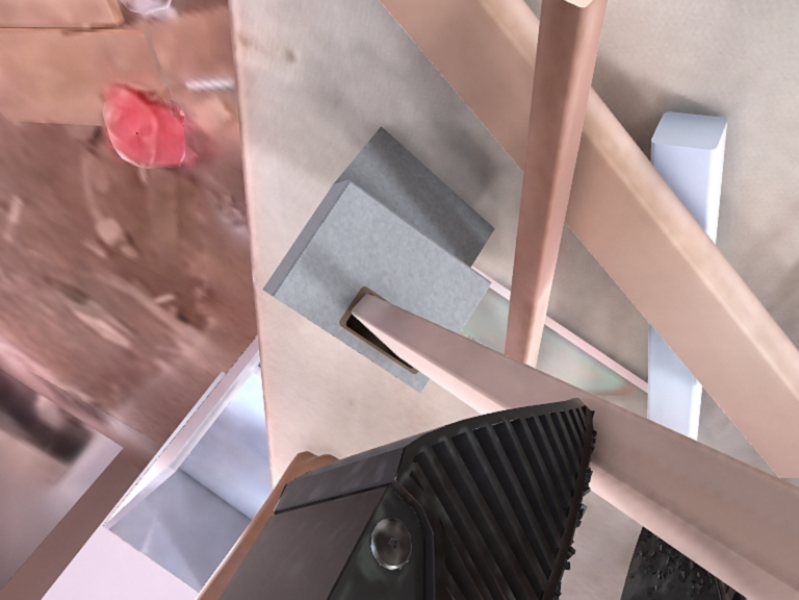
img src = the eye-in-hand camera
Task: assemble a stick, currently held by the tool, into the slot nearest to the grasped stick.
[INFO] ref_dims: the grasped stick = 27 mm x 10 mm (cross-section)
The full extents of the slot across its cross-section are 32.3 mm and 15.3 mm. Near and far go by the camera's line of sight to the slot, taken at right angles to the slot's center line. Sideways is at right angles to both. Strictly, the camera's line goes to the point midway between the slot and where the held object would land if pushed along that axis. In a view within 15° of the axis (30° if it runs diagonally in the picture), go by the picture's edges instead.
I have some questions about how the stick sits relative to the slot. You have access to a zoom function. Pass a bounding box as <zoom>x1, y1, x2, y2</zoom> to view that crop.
<zoom>310, 190, 520, 400</zoom>
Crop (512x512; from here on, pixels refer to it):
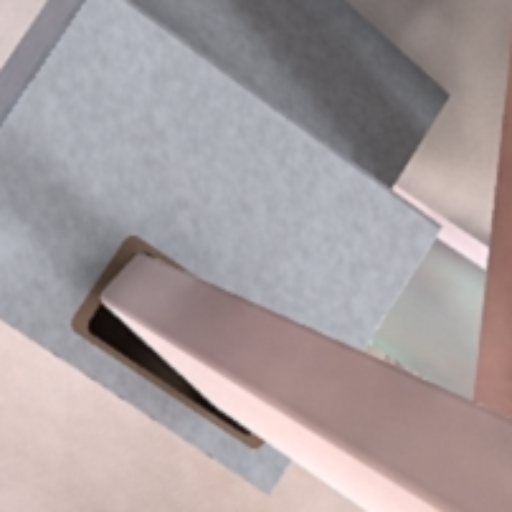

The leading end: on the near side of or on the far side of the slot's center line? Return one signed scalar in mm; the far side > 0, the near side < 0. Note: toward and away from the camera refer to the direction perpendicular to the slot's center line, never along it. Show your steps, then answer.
Leading end at (180, 331), slot at (194, 343)
Gap along the axis ≈ 1.3 mm
Pushed straight in, it lands at (178, 330)
Its miss has a component of 20.1 px to the near side
Scale that way ≈ 6.15 px/mm
Offset = 20.1 / 6.15 = 3.3 mm
Answer: -3.3

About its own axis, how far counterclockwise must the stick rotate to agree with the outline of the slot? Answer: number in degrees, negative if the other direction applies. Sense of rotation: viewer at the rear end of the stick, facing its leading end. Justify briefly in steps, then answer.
Across its leading end, its midline runs from (159, 354) to (202, 307)
Matched to the slot, that would run from (163, 357) to (198, 304)
So it's rolled about 9° clockwise
Answer: 9

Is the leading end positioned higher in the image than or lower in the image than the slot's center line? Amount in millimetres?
Higher, 0.9 mm

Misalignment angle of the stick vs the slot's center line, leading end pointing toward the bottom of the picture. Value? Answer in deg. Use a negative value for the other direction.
-2

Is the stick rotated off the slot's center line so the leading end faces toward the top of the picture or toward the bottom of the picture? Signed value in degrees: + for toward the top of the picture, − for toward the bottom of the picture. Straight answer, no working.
2
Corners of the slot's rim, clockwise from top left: (138, 246), (302, 357), (249, 438), (83, 329)
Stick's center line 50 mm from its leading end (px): (268, 381)
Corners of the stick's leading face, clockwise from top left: (140, 249), (262, 363), (220, 411), (96, 297)
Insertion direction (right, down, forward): [-0.26, -0.08, 0.96]
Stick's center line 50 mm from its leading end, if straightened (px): (274, 372)
